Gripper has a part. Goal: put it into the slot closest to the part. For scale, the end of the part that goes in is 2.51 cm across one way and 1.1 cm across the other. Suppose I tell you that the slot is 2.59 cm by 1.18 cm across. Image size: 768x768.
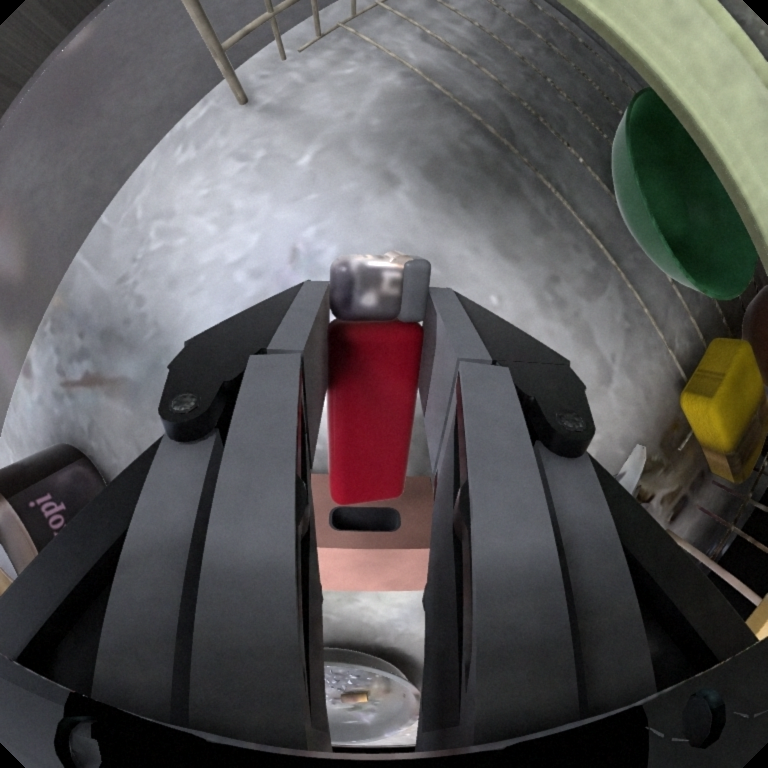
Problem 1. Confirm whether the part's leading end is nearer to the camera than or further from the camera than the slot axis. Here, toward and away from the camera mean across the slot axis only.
Nearer

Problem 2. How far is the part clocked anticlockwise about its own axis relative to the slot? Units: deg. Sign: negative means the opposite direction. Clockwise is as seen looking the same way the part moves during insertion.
12

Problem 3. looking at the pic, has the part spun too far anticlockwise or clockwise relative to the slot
anticlockwise

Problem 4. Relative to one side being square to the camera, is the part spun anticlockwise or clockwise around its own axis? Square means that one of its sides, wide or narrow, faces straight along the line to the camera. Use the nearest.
Anticlockwise

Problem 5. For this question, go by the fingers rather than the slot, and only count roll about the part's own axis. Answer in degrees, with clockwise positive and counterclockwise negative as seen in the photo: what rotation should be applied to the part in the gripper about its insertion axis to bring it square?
+13°

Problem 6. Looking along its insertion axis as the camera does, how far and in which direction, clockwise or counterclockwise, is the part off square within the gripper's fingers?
It's 13° counterclockwise off square in the fingers.

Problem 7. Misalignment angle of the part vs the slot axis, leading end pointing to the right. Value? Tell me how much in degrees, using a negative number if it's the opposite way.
-1

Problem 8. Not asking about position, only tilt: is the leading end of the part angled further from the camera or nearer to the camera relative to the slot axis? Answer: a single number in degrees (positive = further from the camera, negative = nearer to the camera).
-1

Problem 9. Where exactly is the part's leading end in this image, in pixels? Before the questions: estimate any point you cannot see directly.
[366, 495]

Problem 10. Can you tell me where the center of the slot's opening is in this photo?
[364, 518]

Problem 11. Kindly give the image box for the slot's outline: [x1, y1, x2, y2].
[331, 507, 397, 530]

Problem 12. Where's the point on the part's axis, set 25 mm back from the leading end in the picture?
[369, 437]

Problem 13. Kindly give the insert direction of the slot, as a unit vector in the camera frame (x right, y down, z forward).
[-0.06, 0.87, 0.49]

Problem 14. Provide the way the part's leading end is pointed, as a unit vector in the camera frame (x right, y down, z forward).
[-0.07, 0.87, 0.48]

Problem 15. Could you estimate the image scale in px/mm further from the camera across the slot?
1.9

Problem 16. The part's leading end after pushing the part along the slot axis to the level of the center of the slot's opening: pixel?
[364, 531]

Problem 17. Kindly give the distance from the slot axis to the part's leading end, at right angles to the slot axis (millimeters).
6.4
